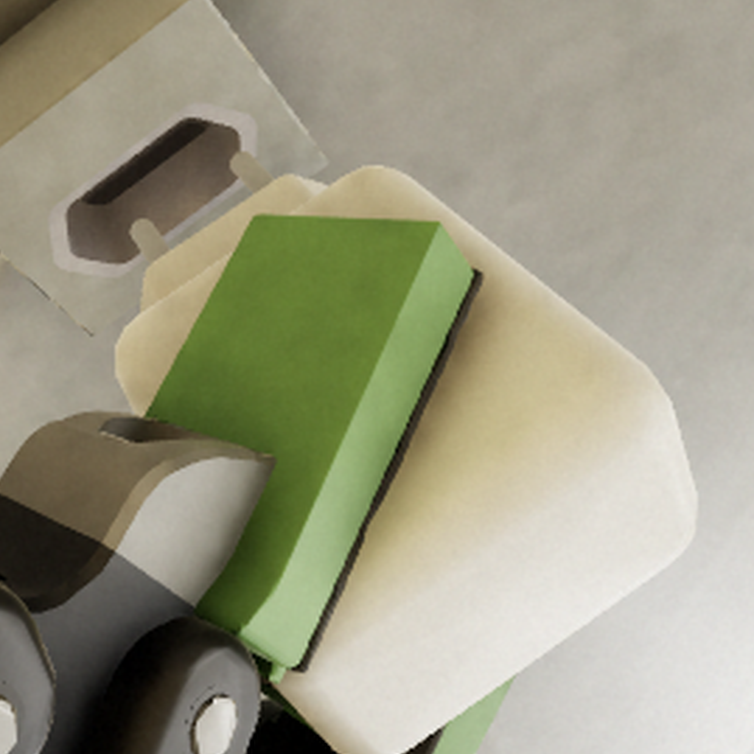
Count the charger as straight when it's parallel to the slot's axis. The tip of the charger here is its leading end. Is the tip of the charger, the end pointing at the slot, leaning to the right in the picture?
No
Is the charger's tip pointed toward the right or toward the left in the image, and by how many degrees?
Toward the left, 7°
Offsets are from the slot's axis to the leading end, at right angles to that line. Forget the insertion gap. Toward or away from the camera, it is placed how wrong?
Too much toward the camera
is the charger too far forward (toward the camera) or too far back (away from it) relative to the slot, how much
too far forward, 4 mm
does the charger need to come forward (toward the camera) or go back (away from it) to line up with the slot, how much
back, 4 mm
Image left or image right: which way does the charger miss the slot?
Image right
